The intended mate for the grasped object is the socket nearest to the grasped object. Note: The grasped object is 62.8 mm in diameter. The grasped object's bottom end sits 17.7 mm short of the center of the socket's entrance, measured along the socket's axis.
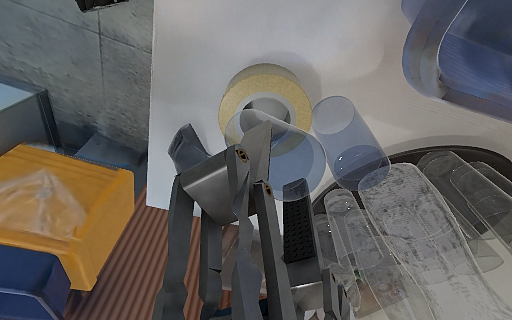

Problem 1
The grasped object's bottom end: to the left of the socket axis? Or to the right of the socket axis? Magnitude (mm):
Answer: left, 18.4 mm

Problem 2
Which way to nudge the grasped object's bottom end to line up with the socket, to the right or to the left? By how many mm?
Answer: right, 18.4 mm

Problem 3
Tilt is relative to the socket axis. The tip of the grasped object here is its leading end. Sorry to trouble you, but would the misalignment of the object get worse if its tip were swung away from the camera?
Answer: Yes

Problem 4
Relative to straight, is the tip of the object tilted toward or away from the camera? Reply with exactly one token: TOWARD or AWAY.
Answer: AWAY

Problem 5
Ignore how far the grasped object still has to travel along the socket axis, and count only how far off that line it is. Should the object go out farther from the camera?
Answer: No

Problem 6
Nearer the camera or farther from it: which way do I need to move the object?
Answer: Nearer the camera.

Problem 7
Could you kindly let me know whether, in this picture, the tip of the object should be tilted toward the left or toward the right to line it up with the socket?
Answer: The tip should be tilted toward the right.
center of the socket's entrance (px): (264, 121)
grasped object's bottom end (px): (249, 135)
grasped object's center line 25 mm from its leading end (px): (255, 139)
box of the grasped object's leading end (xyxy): [224, 108, 273, 159]
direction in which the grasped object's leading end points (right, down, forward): [-0.29, -0.31, 0.91]
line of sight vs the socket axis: 29.1°
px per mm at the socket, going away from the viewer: 0.7
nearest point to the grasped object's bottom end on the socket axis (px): (265, 129)
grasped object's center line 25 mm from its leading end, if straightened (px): (248, 147)
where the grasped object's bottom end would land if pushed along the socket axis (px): (250, 127)
